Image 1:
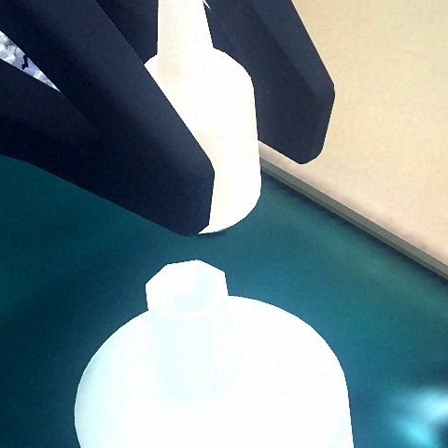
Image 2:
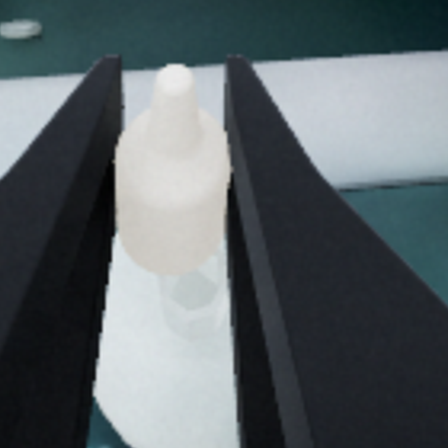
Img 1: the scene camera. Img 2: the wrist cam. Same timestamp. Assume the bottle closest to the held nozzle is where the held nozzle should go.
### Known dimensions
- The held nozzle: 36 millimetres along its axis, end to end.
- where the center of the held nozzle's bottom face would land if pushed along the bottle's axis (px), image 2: (176, 256)
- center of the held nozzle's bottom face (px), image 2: (172, 216)
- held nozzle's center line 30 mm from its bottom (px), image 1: (189, 21)
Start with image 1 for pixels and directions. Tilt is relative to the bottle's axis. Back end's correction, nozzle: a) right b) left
b
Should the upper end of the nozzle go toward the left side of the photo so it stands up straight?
Yes
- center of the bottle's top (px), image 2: (193, 277)
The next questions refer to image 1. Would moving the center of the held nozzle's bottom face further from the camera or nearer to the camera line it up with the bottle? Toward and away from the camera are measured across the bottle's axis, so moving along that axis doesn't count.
further
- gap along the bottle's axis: 21 mm
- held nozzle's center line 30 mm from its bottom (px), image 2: (168, 102)
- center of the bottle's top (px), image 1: (186, 289)
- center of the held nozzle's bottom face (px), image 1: (199, 187)
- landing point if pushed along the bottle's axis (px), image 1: (215, 290)
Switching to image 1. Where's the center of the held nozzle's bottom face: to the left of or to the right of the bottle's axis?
right
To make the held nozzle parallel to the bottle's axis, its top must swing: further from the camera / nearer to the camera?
further
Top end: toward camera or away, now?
toward
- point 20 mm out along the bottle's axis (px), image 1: (168, 191)
